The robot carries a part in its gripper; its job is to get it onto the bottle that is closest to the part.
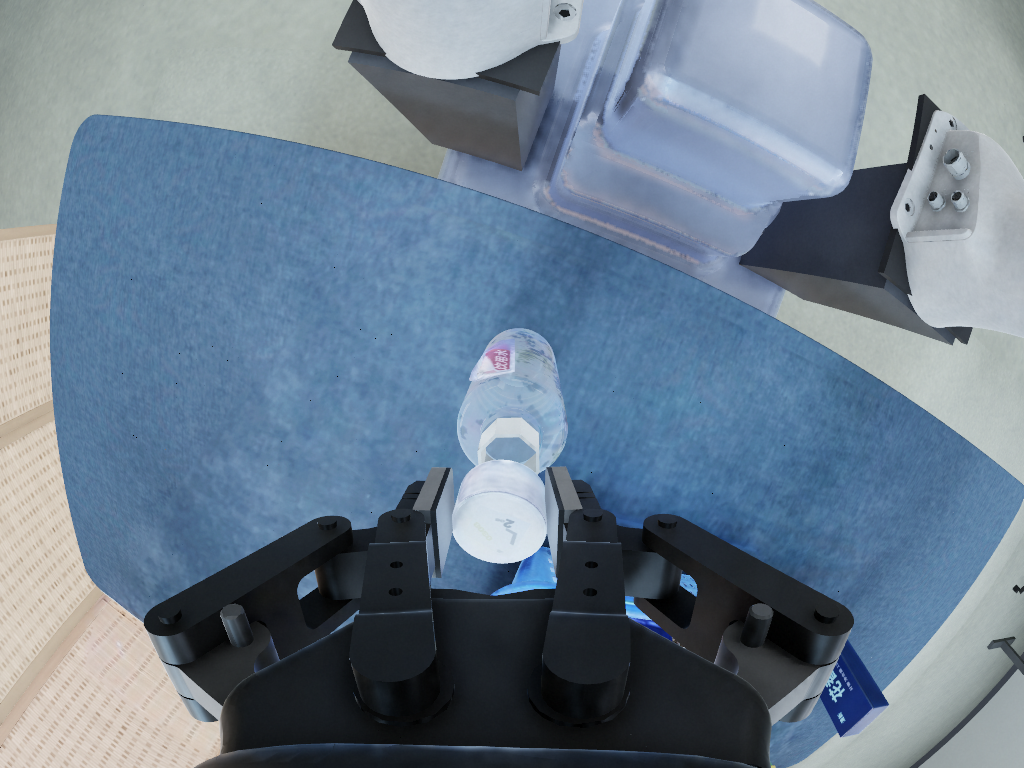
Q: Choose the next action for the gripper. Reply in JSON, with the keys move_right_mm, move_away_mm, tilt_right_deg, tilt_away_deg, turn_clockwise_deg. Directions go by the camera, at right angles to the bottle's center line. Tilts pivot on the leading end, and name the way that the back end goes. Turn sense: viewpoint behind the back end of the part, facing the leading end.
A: {"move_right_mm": 0.6, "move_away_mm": -3.3, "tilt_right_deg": 1, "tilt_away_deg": -4, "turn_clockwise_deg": 0}
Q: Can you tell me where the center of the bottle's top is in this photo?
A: x=508, y=462
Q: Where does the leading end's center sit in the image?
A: x=503, y=495
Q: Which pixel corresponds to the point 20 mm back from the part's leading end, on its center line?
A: x=498, y=528
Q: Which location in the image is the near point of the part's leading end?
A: x=506, y=458
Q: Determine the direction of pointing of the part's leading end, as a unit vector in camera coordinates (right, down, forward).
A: [0.06, -0.37, 0.93]
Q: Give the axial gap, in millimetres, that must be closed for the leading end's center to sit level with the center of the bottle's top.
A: 21.2 mm
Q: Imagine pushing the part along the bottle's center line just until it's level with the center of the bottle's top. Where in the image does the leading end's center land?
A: x=506, y=468
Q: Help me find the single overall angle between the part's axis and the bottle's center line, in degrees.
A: 4.5°
